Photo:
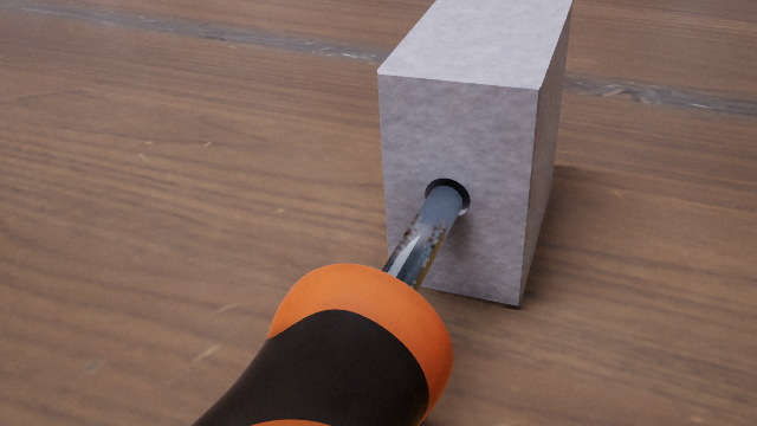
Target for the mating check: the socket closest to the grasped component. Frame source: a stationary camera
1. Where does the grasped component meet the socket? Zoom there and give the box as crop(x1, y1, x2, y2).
crop(370, 140, 530, 300)
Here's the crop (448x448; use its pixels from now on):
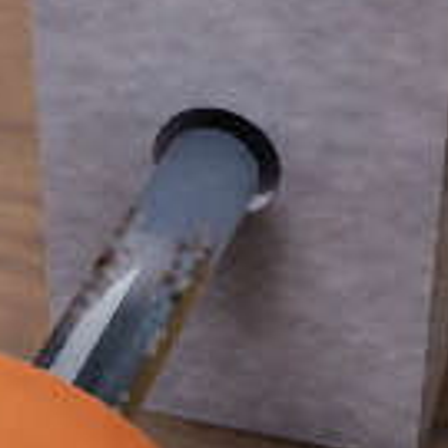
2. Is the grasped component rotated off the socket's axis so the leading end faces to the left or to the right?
Right
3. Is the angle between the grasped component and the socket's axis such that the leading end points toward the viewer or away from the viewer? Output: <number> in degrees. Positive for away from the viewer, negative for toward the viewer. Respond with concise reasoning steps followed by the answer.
Leading end at (212, 169)
30 mm back along its center line: (95, 370)
If it were straight, that would be at (104, 392)
The difference has a component of 15.7 px toward the viewer
At about 9.65 px/mm, that's 15.7 / 9.65 = 1.6 mm
Its back end leans asin(1.6 / 30) = 3° that way, so its leading end points away from the viewer
Answer: 3
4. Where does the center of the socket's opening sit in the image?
(216, 162)
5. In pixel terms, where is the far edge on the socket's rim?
(194, 208)
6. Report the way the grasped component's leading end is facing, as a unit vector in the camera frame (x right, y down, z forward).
[0.36, -0.51, 0.78]
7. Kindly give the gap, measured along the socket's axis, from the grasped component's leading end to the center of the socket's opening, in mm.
1.6
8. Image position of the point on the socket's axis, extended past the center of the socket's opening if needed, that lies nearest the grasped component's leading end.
(211, 173)
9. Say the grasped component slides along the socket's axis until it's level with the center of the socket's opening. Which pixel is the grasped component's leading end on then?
(217, 158)
